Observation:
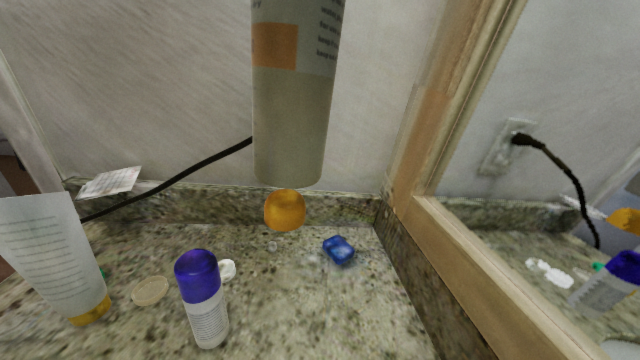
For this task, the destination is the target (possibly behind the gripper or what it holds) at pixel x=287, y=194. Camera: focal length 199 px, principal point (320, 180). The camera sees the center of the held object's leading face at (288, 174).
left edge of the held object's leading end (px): (254, 172)
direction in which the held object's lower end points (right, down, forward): [-0.12, 0.90, 0.42]
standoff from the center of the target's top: 18.7 mm
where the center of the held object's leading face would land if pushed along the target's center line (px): (286, 194)
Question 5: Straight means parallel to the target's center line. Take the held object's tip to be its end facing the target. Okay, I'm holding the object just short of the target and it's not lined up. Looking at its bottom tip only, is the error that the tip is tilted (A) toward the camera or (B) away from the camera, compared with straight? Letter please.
A
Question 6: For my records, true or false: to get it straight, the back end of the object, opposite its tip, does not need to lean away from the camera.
True
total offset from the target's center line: 0.6 mm
